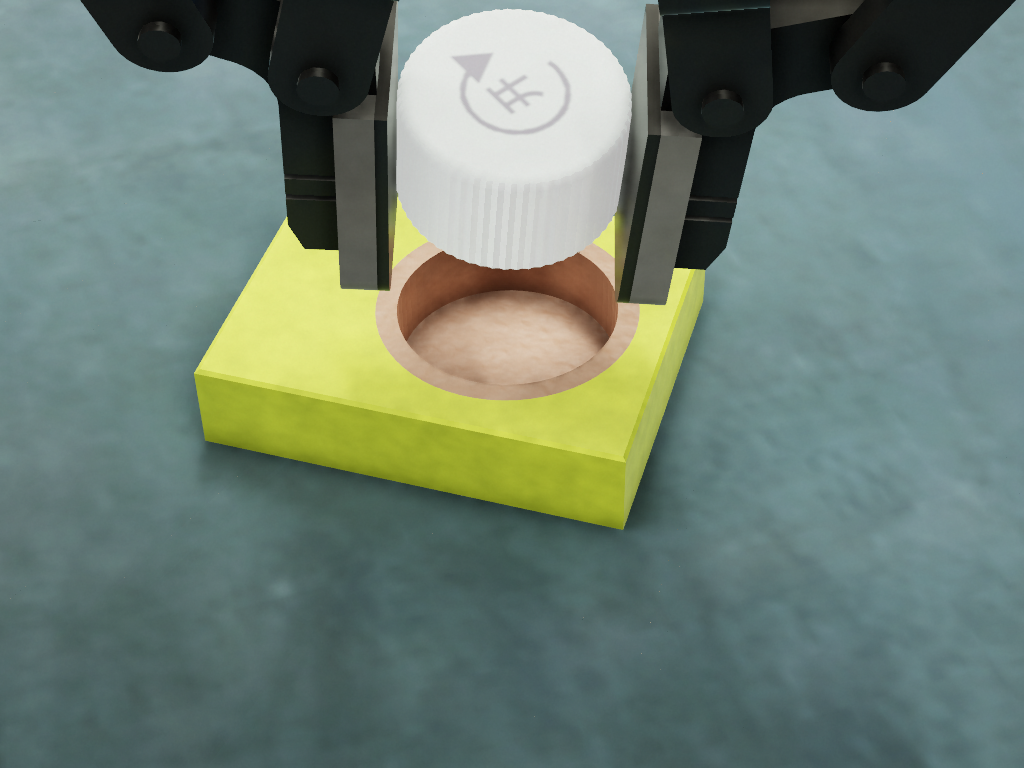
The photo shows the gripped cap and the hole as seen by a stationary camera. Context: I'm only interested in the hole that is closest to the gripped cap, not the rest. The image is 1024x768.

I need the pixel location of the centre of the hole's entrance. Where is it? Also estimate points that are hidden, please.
(507, 307)
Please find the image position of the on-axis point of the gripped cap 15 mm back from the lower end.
(514, 109)
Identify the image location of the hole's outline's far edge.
(506, 236)
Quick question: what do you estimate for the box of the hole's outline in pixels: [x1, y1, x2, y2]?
[396, 236, 617, 384]
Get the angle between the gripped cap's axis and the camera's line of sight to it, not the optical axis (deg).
38.6°
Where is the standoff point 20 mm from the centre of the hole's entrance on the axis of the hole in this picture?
(505, 202)
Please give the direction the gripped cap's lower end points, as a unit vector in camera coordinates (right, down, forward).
[-0.05, 0.54, 0.84]
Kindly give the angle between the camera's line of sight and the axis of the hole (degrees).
48.0°
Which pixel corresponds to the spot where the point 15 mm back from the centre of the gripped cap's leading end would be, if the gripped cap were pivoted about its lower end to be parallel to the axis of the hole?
(507, 91)
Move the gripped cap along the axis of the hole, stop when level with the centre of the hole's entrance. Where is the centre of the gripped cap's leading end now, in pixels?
(510, 307)
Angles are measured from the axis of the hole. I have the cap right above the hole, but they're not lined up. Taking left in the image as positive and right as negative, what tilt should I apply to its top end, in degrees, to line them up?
3.4°
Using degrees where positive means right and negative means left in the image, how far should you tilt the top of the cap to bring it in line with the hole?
-3.4°
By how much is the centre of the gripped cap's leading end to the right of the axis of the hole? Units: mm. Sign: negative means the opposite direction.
+0.5
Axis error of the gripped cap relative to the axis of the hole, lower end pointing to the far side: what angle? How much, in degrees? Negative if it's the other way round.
+13.0
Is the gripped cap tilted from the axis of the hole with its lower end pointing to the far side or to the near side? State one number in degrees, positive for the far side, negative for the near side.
+13.0
